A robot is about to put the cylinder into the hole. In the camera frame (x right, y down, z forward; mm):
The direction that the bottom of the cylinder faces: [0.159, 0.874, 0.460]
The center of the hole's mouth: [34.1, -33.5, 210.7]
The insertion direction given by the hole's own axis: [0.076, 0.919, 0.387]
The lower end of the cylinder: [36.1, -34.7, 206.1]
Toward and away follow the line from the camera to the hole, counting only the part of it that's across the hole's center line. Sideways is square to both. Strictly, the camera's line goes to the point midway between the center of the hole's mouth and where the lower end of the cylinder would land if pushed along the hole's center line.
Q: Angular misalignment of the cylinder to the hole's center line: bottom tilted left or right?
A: right
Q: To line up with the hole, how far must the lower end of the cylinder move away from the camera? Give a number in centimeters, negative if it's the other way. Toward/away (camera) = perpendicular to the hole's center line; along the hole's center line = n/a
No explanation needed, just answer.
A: +0.34
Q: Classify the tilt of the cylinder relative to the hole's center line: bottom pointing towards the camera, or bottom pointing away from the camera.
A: away
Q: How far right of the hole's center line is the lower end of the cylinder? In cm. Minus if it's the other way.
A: +0.28
